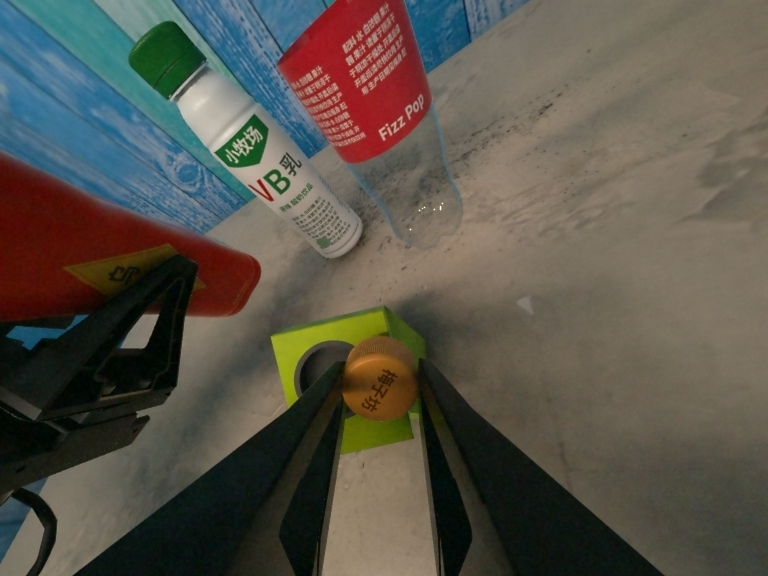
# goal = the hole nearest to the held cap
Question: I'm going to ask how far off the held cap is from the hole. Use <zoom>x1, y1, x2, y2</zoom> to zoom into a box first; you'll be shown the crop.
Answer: <zoom>260, 240, 530, 510</zoom>
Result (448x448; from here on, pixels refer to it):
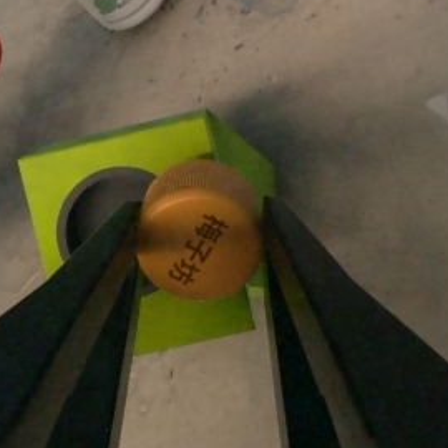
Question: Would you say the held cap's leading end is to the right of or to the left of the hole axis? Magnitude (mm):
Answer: 18.3 mm right
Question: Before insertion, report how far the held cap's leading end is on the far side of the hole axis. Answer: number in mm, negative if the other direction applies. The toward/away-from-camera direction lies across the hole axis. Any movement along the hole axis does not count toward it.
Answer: -15.6
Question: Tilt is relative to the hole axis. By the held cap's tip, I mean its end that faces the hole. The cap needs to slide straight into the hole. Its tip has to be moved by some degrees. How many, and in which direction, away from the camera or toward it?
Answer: 13 degrees, away from the camera.
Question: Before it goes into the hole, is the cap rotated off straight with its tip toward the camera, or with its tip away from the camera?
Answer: It's rotated with its tip toward the camera.
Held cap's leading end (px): (201, 211)
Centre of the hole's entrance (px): (123, 233)
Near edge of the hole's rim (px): (140, 178)
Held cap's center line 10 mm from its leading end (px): (199, 235)
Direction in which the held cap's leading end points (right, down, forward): [0.02, -0.25, 0.97]
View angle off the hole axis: 26°
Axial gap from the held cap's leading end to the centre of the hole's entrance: 7.7 mm
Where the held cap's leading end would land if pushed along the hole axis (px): (201, 201)
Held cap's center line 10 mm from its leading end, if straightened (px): (200, 226)
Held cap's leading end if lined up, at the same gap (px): (116, 245)
